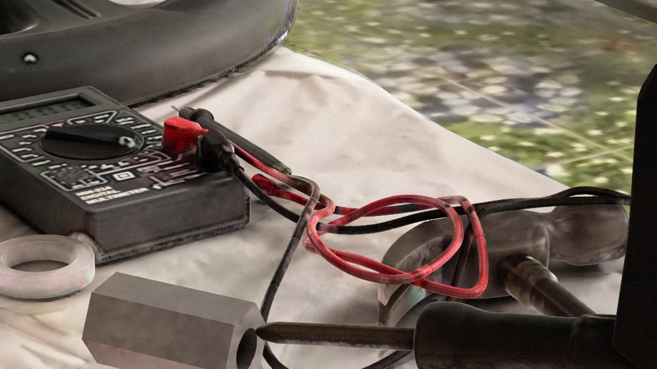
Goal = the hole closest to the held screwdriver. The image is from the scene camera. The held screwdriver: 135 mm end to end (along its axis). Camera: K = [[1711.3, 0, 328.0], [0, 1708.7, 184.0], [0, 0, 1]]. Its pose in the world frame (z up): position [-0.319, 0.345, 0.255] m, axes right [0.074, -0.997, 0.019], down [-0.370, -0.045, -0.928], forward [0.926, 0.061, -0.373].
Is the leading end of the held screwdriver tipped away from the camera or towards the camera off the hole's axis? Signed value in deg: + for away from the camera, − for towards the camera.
5

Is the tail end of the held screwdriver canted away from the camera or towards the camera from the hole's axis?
towards

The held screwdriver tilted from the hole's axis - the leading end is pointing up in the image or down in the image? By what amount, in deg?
8° down

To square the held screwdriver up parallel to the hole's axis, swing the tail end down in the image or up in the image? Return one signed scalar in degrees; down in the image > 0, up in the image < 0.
8

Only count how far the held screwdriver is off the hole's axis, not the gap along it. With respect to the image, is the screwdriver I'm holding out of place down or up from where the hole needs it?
up

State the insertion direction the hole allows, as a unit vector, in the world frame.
[0.35, 0.94, 0.00]

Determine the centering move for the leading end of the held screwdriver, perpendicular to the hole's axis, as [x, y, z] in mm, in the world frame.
[-1.9, 0.7, -5.2]

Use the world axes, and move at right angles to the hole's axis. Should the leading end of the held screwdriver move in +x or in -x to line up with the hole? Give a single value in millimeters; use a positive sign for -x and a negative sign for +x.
1.9
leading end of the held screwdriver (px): [255, 331]
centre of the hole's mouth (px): [246, 350]
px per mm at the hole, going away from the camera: 1.5
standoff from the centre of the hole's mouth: 1.6 mm
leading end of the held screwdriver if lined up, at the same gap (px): [251, 351]
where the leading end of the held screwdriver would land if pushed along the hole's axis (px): [250, 330]
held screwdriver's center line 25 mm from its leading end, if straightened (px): [338, 350]
